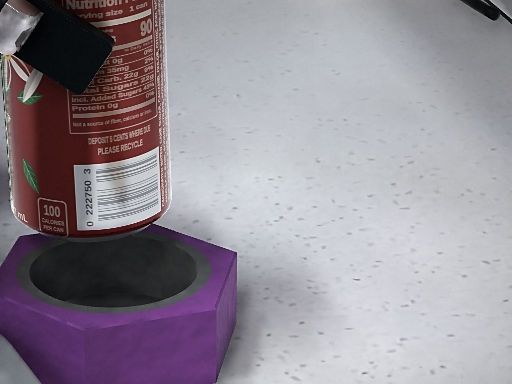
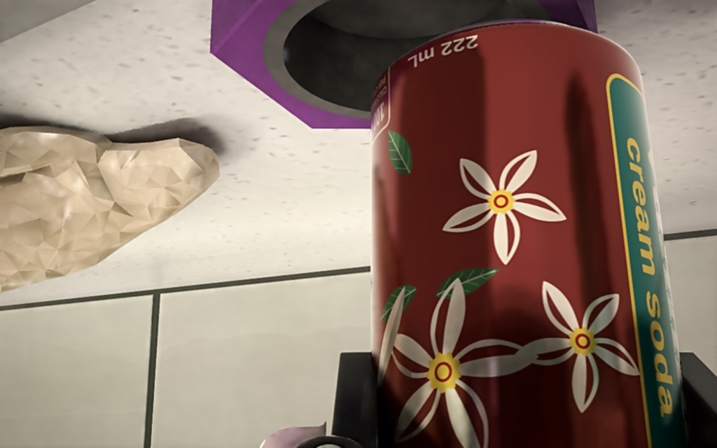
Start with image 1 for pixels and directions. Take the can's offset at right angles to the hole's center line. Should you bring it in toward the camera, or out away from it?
In toward the camera

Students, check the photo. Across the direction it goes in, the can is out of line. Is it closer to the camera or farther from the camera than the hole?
Farther

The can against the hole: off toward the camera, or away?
away

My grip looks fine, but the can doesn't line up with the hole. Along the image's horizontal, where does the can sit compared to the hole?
To the left of it.

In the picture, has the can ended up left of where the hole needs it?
Yes

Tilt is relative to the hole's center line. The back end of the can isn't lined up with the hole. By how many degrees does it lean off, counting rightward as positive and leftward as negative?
-2°
